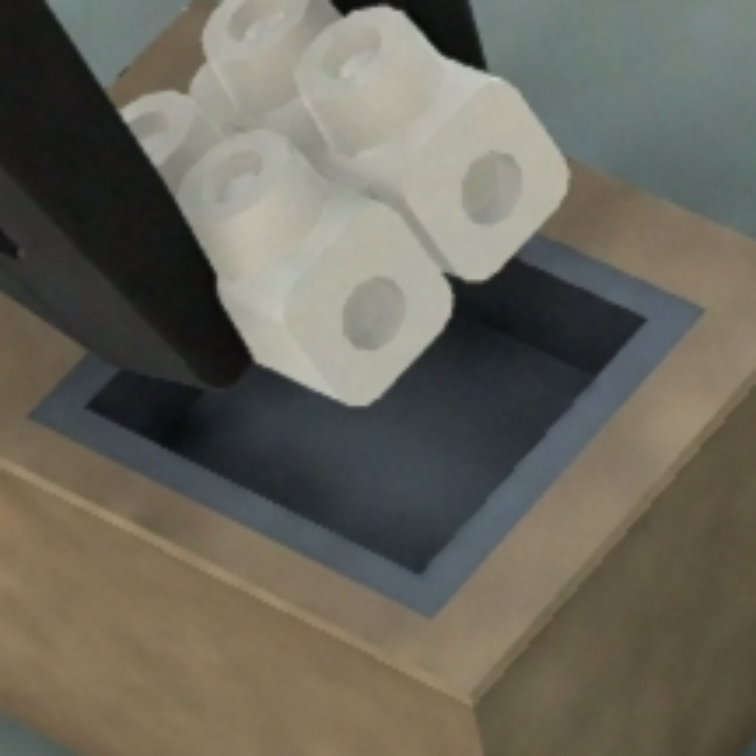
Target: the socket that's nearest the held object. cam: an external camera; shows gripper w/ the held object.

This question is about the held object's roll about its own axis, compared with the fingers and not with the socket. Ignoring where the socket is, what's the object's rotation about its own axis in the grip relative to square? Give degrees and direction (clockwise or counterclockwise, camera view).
5° clockwise
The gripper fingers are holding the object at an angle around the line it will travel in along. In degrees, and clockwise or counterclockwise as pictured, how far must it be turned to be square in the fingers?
5 degrees, counterclockwise
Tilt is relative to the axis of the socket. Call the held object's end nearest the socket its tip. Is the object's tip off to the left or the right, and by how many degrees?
The right, 19°
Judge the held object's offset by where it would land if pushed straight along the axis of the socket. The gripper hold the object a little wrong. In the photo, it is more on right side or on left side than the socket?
Right side
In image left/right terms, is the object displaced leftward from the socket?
No
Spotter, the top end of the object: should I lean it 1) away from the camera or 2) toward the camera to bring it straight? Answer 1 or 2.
2
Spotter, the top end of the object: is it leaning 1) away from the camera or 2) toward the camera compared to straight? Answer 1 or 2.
1
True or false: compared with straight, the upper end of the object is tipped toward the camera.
False
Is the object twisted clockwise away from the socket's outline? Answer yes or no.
Yes
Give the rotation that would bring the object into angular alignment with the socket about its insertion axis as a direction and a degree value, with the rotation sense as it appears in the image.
anticlockwise 10 deg
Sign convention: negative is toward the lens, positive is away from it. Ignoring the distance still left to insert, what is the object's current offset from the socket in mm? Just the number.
1.2
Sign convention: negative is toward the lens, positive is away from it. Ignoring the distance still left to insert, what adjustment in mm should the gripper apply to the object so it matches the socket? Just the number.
-1.2
